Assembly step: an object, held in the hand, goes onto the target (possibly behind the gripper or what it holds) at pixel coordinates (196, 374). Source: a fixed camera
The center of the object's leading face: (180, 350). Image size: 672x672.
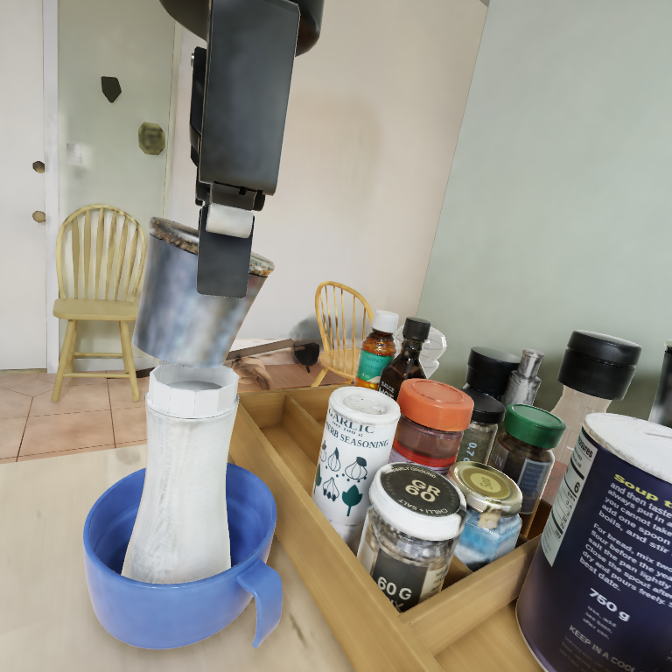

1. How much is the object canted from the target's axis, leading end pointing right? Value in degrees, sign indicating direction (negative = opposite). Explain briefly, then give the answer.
Leading end at (180, 350)
30 mm back along its center line: (197, 298)
If it were straight, that would be at (184, 296)
The difference has a component of 13.0 px right
At about 2.03 px/mm, that's 13.0 / 2.03 = 6.4 mm
Its top leans asin(6.4 / 30) = 12° that way, so its leading end points left
Final answer: -12

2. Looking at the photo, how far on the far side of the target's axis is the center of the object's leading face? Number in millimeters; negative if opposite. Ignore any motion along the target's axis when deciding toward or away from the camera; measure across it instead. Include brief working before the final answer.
Leading end at (180, 350), target at (196, 374)
Gap along the axis ≈ 8.9 mm
Pushed straight on, it lands at (179, 365)
Its miss has a component of 8.4 px farther from the camera
Scale that way ≈ 0.69 px/mm
Offset = 8.4 / 0.69 = 12.2 mm
Final answer: 12.2

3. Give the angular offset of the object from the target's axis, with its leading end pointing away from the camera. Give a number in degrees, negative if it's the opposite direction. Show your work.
If it were straight, the object would be seen about 71° from end-on
It's seen about 72° from end-on
Its top leans 72 - 71 = 1° farther from the camera, so its leading end points closer to the camera
Final answer: -1

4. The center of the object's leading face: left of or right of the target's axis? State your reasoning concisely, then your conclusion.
Leading end at (180, 350), target at (196, 374)
Gap along the axis ≈ 8.9 mm
Pushed straight on, it lands at (179, 365)
Its miss has a component of 17.7 px left
Scale that way ≈ 1.99 px/mm
Offset = 17.7 / 1.99 = 8.9 mm
Final answer: left

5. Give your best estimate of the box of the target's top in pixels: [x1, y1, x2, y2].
[149, 359, 238, 392]

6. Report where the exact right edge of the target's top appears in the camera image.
(238, 376)

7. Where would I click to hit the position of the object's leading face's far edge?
(182, 337)

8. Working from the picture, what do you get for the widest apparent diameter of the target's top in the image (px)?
88 px

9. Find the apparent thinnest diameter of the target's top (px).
32 px

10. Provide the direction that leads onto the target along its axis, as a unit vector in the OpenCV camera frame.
[-0.18, 0.95, 0.24]

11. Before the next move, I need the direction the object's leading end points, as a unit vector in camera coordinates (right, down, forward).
[-0.37, 0.92, 0.15]

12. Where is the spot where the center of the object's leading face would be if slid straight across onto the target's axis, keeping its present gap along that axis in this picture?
(197, 358)
